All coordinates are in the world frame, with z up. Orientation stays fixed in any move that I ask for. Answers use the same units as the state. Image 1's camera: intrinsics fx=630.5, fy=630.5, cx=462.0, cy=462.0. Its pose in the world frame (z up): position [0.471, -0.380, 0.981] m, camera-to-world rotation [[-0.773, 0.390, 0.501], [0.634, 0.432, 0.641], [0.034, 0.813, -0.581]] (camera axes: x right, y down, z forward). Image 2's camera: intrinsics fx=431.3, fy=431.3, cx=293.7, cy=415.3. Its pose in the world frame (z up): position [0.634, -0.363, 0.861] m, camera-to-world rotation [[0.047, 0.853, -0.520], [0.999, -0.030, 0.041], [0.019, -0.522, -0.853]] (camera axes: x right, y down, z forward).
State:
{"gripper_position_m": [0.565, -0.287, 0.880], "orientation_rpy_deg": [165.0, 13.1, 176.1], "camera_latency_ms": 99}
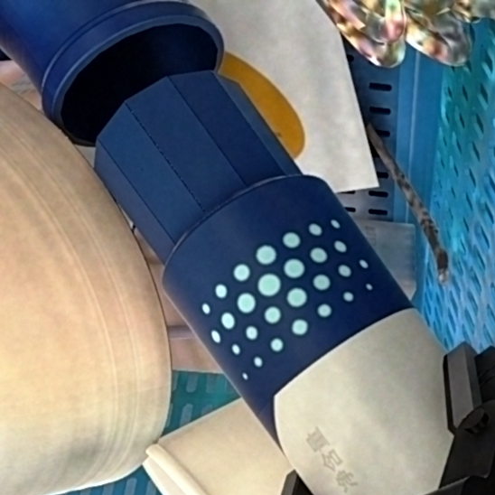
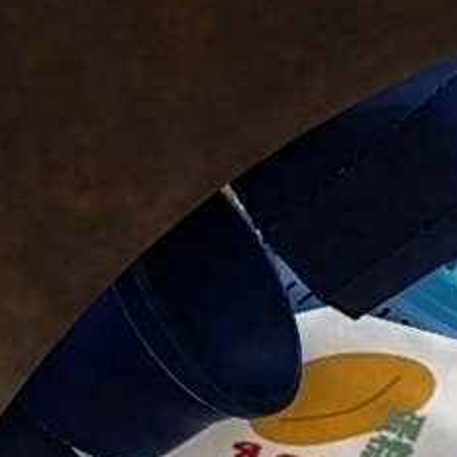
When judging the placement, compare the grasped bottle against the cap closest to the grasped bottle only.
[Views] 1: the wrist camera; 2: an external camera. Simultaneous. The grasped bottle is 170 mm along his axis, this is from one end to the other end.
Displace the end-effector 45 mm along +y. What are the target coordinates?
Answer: [0.565, -0.242, 0.880]
